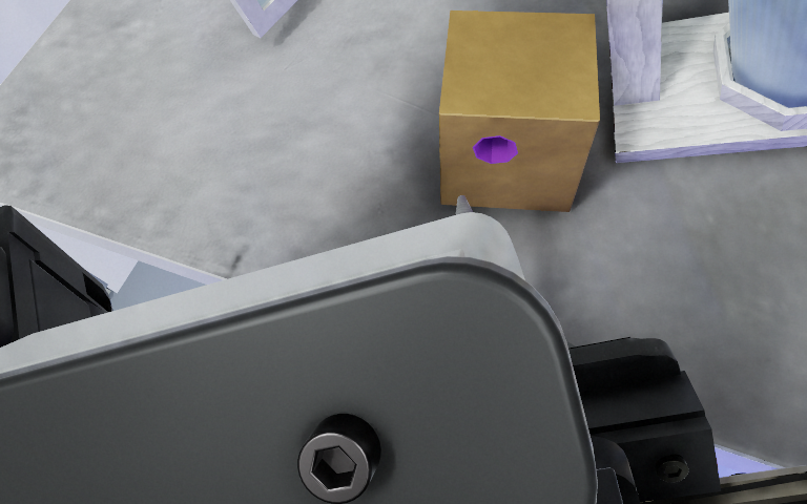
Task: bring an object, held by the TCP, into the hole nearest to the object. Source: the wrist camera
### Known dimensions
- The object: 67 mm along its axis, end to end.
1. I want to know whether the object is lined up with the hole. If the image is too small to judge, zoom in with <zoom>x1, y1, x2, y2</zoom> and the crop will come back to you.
<zoom>350, 70, 530, 250</zoom>
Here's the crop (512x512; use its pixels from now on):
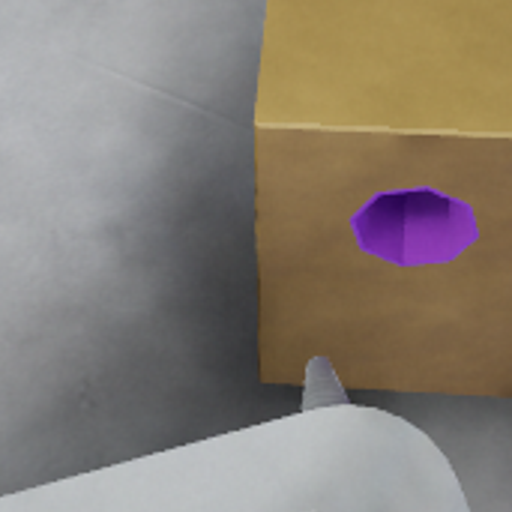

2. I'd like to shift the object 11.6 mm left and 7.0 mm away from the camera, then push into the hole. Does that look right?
No. That move goes the wrong way. Tilt the object's back end 12 degrees left and 3 degrees away from the camera, pivoting on its leading end. Shift the object 11.6 mm right and 7.0 mm away from the camera. Then push it straight in.
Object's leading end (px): (317, 360)
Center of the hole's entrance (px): (414, 227)
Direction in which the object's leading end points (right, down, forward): [-0.09, -0.85, 0.52]
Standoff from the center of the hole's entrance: 27.4 mm
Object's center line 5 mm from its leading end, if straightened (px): (314, 393)
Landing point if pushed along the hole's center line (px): (331, 191)
